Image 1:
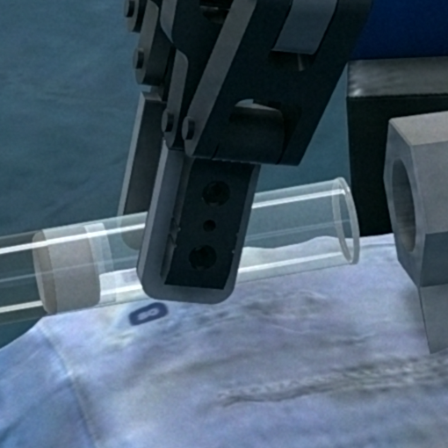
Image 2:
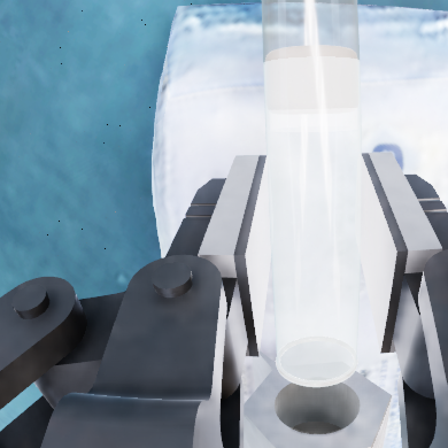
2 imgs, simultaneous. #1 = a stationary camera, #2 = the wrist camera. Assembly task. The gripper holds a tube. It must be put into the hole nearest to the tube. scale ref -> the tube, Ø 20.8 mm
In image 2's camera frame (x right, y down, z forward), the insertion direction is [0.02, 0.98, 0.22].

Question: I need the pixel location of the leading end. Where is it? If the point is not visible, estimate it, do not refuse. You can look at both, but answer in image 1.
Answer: [349, 220]

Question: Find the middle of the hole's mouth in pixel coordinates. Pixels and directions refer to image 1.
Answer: [403, 205]

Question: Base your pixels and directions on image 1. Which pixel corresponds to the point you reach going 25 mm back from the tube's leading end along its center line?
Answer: [245, 238]

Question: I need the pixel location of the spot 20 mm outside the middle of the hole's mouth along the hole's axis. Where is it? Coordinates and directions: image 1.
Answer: [320, 216]

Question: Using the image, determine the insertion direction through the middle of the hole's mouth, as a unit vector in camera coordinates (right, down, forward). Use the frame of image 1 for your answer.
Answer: [0.99, -0.13, 0.11]

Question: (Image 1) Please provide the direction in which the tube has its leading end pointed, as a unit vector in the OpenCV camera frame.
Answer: [0.98, -0.16, 0.11]

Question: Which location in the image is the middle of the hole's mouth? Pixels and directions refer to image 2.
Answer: [317, 403]

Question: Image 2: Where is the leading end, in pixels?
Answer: [316, 362]

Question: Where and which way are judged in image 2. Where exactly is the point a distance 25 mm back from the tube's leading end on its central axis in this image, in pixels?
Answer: [316, 274]

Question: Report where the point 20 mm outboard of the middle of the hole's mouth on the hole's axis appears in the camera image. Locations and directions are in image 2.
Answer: [318, 345]

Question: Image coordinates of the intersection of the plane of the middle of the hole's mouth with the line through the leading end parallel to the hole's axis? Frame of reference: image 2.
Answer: [316, 398]

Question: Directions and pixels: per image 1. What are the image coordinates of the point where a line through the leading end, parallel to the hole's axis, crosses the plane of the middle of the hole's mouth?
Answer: [404, 213]

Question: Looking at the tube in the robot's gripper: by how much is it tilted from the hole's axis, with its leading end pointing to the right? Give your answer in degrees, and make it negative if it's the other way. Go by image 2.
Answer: +1.0

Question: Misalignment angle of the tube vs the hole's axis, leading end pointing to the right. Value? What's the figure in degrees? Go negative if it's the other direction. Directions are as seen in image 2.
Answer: +1.0

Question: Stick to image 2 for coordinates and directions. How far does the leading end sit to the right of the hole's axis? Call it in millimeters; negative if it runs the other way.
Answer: 0

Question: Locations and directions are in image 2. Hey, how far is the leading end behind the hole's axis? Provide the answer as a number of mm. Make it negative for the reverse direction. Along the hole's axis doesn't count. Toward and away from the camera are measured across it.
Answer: +2

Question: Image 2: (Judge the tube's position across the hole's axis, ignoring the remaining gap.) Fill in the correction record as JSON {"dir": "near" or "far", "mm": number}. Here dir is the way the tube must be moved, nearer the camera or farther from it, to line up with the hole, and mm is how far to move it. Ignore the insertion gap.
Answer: {"dir": "near", "mm": 2}

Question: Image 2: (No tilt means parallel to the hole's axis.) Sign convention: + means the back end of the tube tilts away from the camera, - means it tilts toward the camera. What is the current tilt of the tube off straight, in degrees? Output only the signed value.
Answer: +1.8

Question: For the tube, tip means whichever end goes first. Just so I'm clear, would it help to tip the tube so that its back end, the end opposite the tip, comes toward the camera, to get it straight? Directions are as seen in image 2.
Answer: Yes

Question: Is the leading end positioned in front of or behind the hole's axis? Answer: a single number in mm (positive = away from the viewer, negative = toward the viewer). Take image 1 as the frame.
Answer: +1

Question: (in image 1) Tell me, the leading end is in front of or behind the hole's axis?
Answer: Behind

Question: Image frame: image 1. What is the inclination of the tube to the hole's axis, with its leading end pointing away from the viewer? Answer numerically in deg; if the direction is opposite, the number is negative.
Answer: 0.0

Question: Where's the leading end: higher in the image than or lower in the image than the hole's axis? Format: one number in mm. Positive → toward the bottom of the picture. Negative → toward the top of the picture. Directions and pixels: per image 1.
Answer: +2
